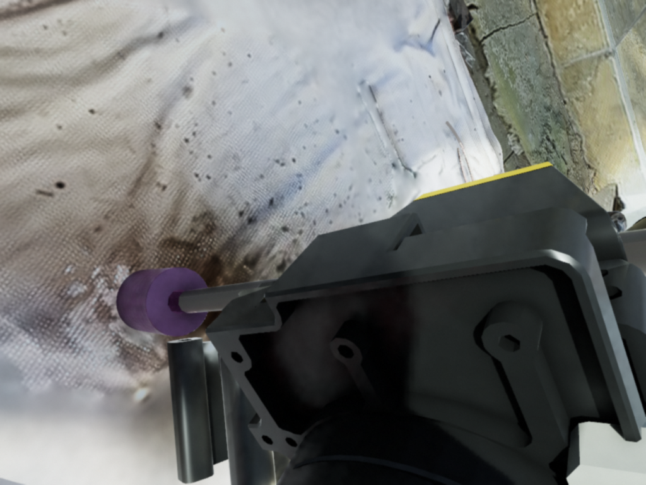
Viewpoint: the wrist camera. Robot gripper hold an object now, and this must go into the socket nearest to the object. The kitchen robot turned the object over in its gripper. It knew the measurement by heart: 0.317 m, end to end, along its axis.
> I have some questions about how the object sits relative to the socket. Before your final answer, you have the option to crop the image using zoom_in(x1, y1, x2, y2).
zoom_in(130, 250, 230, 350)
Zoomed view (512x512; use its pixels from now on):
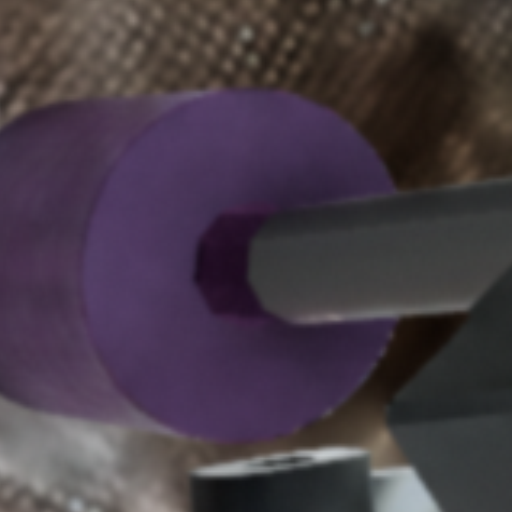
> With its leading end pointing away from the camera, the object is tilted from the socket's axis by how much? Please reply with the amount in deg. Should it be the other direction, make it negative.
-6
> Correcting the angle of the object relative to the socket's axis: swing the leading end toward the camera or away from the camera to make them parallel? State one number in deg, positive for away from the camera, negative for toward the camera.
+6
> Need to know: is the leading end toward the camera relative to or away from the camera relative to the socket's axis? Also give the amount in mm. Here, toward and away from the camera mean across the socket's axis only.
away, 3 mm
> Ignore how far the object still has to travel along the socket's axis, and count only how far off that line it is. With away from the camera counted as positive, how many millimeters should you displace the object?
-3 mm
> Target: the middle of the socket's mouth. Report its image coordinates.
(253, 264)
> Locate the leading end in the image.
(289, 264)
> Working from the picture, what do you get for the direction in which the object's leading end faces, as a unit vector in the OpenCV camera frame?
[-0.74, 0.13, 0.65]
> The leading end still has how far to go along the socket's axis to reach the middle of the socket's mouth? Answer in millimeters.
2 mm
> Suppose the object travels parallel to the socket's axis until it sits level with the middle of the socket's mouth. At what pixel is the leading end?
(279, 264)
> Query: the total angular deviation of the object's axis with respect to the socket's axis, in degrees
8°
